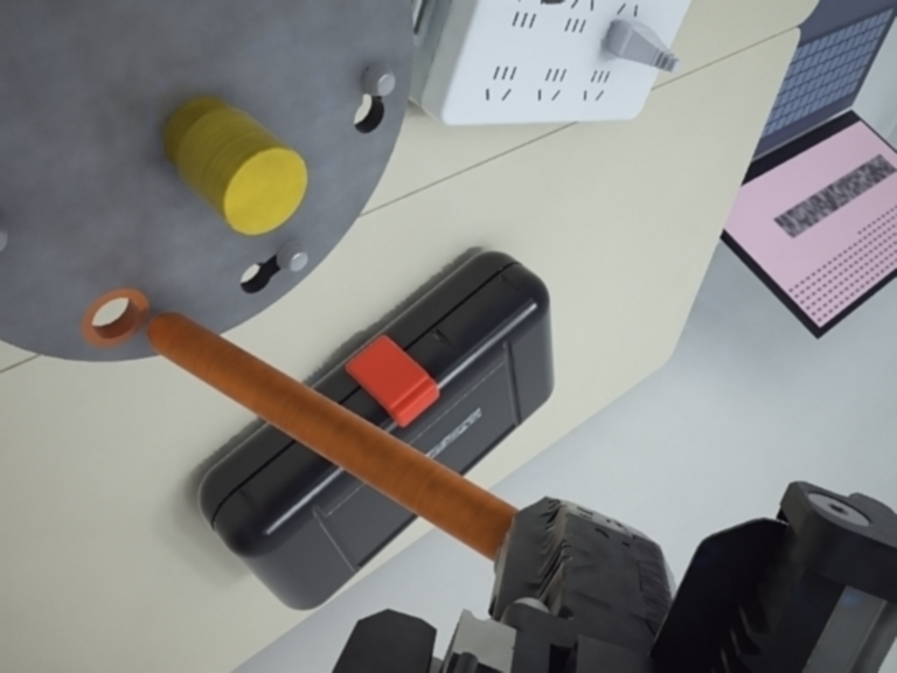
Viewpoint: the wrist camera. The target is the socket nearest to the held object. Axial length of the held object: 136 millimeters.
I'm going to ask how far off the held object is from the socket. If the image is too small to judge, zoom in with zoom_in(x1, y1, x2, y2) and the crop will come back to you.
zoom_in(30, 190, 270, 430)
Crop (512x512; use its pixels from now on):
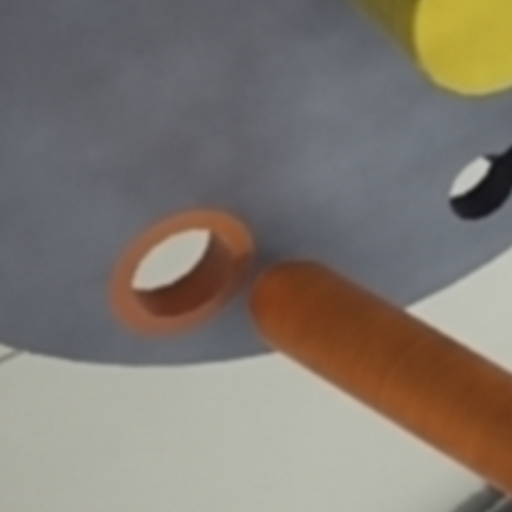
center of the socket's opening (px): [183, 273]
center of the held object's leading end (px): [276, 292]
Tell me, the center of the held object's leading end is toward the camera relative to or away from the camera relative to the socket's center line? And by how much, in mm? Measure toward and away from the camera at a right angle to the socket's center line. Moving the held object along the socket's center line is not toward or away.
away, 7.7 mm
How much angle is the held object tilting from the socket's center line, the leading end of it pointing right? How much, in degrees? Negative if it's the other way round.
-12.7
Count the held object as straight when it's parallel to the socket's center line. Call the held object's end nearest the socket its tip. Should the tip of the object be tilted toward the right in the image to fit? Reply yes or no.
yes
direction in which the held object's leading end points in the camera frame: [-0.80, -0.40, 0.44]
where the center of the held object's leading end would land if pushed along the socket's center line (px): [258, 272]
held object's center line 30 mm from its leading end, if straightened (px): [408, 439]
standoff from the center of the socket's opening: 4.5 mm
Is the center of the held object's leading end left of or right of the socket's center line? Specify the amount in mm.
right, 6.8 mm
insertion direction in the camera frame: [-0.67, -0.57, 0.48]
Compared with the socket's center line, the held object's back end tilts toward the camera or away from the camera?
toward
